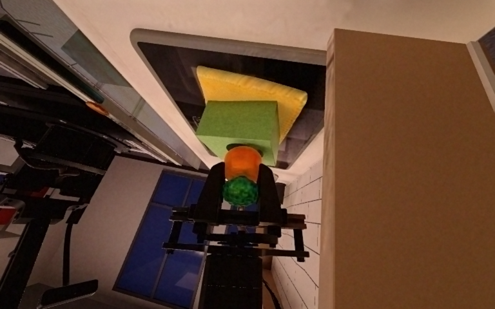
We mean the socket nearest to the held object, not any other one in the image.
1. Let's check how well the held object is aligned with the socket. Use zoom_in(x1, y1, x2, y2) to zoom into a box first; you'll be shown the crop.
zoom_in(200, 120, 300, 220)
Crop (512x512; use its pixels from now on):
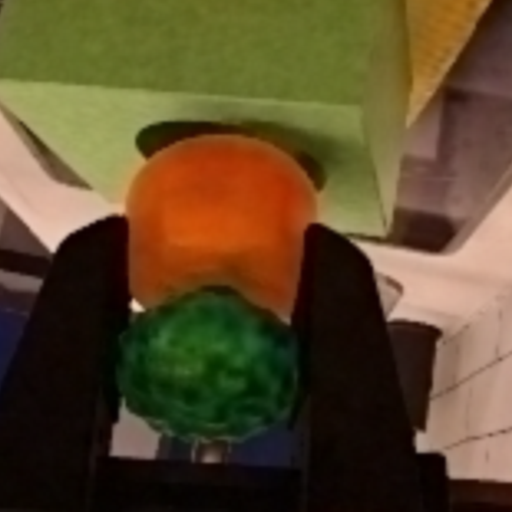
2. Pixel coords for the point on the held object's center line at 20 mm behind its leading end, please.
(218, 275)
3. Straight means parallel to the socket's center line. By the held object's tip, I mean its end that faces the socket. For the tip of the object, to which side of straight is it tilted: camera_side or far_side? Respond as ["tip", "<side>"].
["tip", "far_side"]
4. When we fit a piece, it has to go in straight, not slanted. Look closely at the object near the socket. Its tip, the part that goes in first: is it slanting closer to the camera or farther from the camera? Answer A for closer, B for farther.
B
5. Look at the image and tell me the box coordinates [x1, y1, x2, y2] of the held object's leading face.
[137, 130, 309, 240]
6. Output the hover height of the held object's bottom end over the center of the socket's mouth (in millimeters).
8
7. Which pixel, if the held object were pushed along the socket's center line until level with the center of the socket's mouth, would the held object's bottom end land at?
(233, 151)
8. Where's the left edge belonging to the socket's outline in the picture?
(135, 142)
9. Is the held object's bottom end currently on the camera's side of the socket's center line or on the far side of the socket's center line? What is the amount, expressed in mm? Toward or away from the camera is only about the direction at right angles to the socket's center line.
7 mm to the camera's side
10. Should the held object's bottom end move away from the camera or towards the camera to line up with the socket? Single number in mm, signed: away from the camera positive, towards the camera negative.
7
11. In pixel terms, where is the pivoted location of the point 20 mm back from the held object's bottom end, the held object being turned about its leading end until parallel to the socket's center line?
(201, 287)
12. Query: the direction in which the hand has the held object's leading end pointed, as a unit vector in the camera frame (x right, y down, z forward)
[0.03, -0.76, 0.65]
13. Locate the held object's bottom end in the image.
(224, 189)
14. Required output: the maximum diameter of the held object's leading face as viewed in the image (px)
173
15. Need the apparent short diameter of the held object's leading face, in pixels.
110
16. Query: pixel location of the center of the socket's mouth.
(230, 164)
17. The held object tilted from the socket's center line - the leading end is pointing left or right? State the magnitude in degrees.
7.3° left
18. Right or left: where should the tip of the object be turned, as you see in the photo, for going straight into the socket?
right
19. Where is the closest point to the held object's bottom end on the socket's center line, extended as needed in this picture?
(221, 200)
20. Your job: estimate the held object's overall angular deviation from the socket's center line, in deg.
22.0
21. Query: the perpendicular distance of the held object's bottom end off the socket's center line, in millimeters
7
